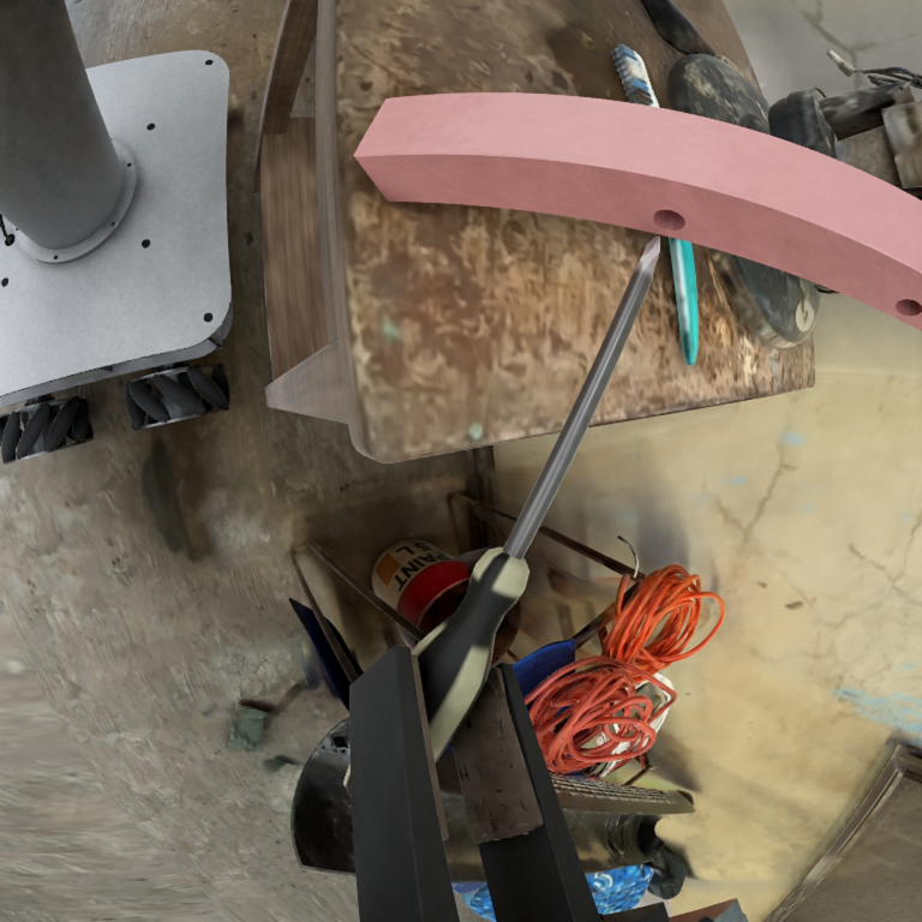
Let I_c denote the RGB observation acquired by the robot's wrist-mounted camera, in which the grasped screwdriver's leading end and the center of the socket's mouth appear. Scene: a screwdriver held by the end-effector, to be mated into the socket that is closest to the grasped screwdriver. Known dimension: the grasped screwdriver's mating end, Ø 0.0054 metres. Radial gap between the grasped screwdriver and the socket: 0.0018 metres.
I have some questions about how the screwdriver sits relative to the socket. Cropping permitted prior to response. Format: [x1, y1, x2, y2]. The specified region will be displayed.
[570, 190, 740, 360]
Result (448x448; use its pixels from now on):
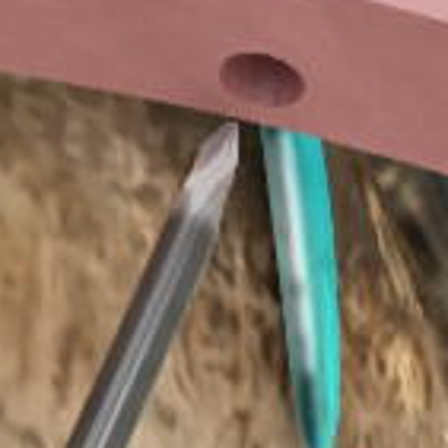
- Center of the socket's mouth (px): [261, 80]
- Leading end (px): [233, 124]
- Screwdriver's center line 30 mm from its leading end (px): [133, 363]
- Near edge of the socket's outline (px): [266, 54]
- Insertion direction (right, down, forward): [0.30, -0.95, 0.02]
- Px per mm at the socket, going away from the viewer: 5.7
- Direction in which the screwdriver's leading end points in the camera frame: [0.44, -0.90, -0.04]
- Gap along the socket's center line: 4 mm
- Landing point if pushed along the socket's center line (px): [238, 94]
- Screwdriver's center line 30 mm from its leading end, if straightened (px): [183, 379]
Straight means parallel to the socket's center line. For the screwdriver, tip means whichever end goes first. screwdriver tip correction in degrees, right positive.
-9.6
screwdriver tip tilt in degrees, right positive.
9.6
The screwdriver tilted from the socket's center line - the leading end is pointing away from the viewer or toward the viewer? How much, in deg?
Toward, 0.5°
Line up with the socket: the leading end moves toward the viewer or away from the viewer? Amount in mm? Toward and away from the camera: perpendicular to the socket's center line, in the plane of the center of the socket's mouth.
Toward, 3 mm
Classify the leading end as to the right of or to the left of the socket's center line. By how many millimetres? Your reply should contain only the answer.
Left, 2 mm
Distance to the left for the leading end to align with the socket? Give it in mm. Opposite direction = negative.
-2
